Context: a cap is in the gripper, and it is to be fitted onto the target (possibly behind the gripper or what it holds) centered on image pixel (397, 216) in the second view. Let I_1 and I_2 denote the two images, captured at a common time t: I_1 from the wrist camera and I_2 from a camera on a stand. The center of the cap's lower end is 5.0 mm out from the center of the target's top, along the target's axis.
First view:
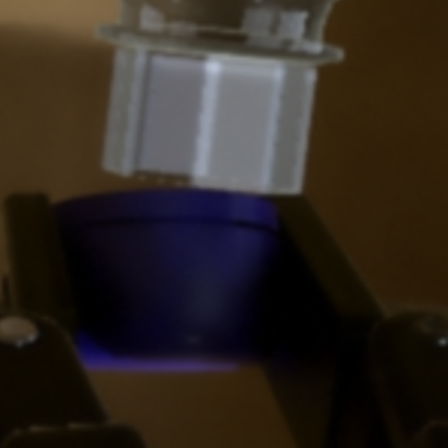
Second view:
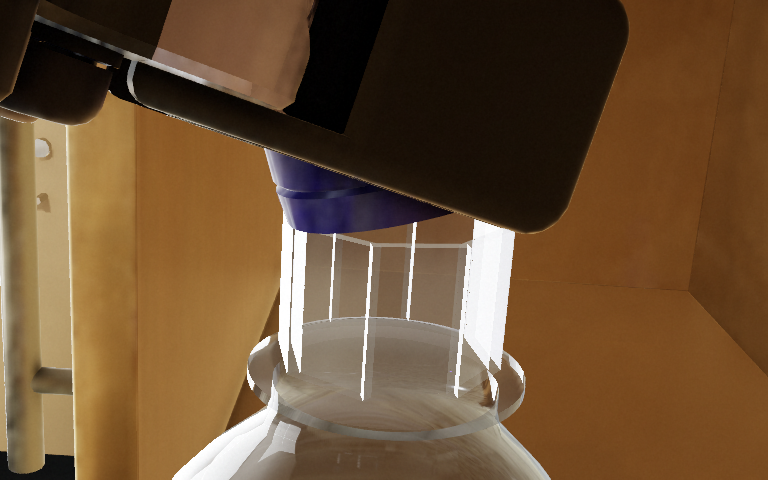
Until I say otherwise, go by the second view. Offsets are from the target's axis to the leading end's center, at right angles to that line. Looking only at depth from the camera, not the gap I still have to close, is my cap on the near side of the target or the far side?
It's on the near side.

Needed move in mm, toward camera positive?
-4 mm

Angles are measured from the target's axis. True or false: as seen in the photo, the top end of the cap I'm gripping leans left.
True

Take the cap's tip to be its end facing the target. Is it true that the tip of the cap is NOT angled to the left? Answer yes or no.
yes

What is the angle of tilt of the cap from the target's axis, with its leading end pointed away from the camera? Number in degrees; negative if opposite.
+1

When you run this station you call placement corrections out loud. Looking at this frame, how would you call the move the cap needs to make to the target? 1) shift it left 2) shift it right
1

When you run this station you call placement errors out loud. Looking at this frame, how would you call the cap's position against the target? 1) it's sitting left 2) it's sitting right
2

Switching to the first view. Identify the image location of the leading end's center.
(156, 213)

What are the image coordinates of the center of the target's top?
(198, 180)

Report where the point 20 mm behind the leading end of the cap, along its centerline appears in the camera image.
(162, 365)

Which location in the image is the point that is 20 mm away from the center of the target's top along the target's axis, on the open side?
(180, 329)

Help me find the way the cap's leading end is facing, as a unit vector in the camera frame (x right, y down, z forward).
[0.01, -0.97, 0.25]

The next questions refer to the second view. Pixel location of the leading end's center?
(429, 181)

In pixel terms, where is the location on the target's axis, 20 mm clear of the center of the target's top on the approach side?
(410, 30)

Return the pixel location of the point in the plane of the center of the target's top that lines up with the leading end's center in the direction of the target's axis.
(425, 227)

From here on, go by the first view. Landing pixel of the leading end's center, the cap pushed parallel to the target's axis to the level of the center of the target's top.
(161, 175)
